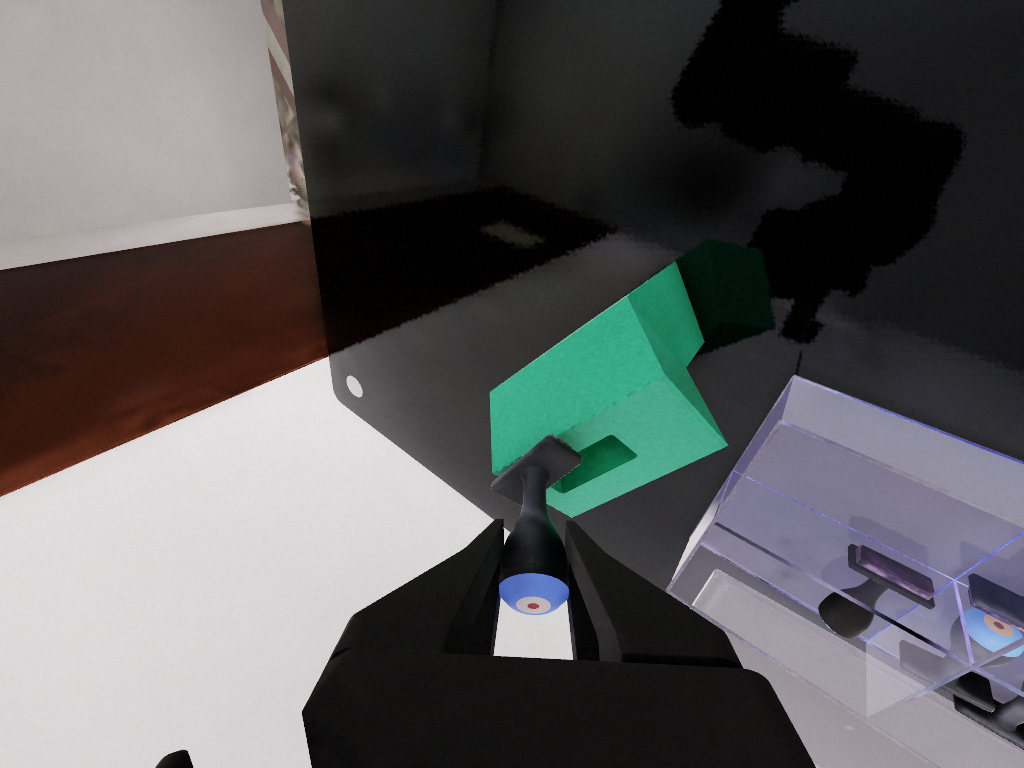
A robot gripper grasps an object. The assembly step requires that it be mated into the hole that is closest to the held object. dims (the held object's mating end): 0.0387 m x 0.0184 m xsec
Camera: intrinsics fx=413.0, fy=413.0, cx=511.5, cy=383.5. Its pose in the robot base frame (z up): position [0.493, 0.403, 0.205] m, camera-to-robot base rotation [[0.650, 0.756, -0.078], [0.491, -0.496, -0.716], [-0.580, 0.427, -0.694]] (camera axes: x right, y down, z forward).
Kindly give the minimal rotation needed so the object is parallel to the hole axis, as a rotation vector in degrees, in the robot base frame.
[1, 9, -4]
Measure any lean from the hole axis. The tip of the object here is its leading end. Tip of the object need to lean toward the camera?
Yes
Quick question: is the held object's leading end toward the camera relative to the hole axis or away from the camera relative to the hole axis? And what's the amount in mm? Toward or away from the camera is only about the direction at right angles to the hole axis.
toward, 16.1 mm
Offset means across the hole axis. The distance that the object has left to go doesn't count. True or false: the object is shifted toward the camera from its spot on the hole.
True
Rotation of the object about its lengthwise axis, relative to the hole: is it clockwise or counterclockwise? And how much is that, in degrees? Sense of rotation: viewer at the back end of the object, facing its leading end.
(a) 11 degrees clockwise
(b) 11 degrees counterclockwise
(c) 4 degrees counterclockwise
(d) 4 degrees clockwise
b
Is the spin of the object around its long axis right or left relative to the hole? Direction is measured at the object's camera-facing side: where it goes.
left
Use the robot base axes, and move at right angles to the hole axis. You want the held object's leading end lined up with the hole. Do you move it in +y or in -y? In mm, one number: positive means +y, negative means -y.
1.1
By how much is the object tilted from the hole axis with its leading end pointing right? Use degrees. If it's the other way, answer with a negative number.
5
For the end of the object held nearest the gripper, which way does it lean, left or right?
left
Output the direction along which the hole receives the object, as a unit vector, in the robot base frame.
[-0.62, -0.20, -0.76]
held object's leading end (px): (535, 460)
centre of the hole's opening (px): (585, 466)
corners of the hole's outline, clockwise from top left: (532, 476), (611, 433), (639, 456), (562, 494)
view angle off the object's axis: 47 degrees
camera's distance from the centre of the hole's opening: 19.5 cm
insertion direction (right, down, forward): [-0.06, -0.69, 0.72]
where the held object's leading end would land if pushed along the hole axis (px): (534, 453)
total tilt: 10 degrees
